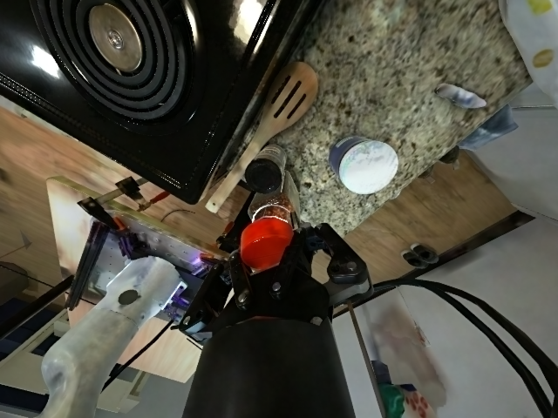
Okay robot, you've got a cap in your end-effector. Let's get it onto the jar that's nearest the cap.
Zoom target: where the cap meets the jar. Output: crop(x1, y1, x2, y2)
crop(220, 170, 320, 270)
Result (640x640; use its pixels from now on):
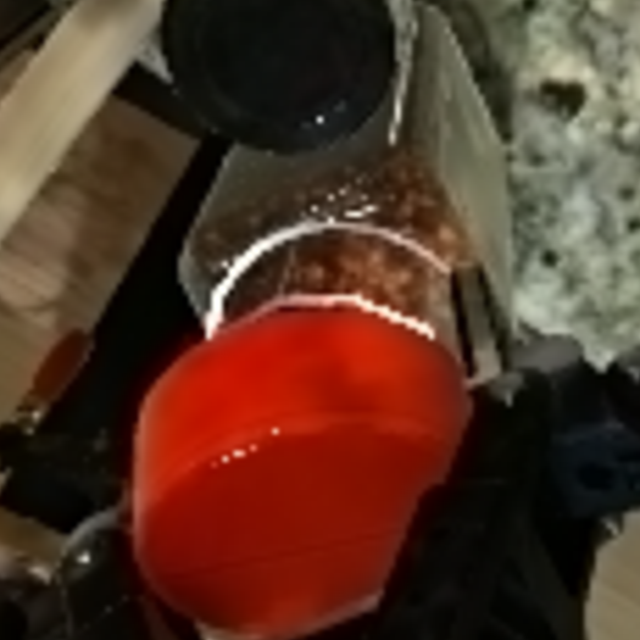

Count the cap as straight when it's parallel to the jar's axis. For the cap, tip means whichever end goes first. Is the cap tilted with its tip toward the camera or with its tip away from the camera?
It's tilted 10° with its tip toward the camera.

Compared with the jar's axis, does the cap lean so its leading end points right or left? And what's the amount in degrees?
left, 14°

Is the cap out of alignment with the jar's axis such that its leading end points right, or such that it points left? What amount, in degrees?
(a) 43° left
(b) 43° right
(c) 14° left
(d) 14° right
c

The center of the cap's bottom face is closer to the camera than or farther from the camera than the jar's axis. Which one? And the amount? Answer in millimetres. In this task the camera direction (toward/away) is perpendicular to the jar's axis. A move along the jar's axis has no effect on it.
closer, 4.4 mm

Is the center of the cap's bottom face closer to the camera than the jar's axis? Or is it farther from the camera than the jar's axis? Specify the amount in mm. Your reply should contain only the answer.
closer, 4.4 mm

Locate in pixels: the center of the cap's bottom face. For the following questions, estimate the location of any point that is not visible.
x=309, y=431

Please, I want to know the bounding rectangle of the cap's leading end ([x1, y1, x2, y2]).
[137, 308, 474, 532]

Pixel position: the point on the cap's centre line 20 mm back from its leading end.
x=321, y=533

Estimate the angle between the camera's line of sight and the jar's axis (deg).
39°

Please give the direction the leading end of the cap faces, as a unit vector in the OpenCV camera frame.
[-0.14, -0.65, 0.75]

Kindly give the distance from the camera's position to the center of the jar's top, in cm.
19.0 cm

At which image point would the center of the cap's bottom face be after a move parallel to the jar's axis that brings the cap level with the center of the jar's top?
x=318, y=390
